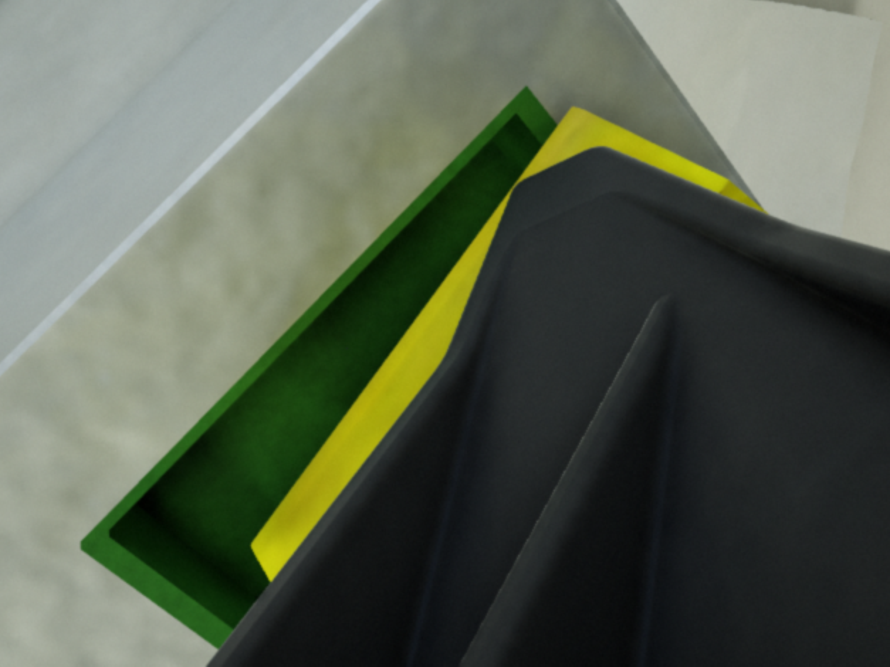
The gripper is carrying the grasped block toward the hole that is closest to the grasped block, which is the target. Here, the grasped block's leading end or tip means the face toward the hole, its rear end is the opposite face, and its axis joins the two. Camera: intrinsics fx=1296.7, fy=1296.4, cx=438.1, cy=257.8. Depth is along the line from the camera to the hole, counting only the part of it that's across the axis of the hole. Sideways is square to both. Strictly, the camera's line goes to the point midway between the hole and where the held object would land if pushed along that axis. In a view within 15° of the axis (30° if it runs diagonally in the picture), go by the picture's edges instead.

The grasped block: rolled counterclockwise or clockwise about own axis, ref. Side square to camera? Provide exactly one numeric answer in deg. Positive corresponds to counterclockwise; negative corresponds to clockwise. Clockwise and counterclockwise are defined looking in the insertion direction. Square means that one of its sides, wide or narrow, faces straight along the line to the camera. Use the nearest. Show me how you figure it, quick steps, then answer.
Across its leading end, its midline runs from (342, 599) to (651, 181)
Square to the camera, that would run from (334, 595) to (658, 187)
So it's rolled about 3° counterclockwise
Final answer: 3

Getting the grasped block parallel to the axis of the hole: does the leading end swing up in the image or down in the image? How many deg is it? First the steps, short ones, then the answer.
Leading end at (498, 389)
10 mm back along its center line: (538, 421)
If it were straight, that would be at (538, 423)
The difference has a component of 1.3 px up in the image
At about 8.99 px/mm, that's 1.3 / 8.99 = 0.1 mm
Its rear end leans asin(0.1 / 10) = 1° that way, so its leading end points down in the image
Final answer: 1° up

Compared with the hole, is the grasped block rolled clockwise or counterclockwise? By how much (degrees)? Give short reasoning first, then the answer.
Across its leading end, its midline runs from (342, 599) to (651, 181)
Matched to the hole, that would run from (315, 581) to (673, 204)
So it's rolled about 9° counterclockwise
Final answer: 9° counterclockwise

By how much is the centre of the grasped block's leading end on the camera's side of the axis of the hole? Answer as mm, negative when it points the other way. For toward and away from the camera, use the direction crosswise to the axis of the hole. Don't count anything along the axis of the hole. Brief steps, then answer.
Leading end at (498, 389), hole at (405, 407)
Gap along the axis ≈ 2.6 mm
Pushed straight in, it lands at (488, 381)
Its miss has a component of 43.2 px farther from the camera
Scale that way ≈ 6.99 px/mm
Offset = 43.2 / 6.99 = 6.2 mm
Final answer: -6.2

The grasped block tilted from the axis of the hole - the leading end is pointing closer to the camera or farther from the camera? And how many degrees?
1° farther

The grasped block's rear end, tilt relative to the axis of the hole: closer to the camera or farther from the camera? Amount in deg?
1° closer
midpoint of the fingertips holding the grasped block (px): (646, 251)
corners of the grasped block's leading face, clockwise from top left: (569, 105), (727, 249), (433, 649), (243, 544)
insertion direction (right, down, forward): [-0.41, -0.30, 0.86]
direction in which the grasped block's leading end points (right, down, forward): [-0.41, -0.27, 0.87]
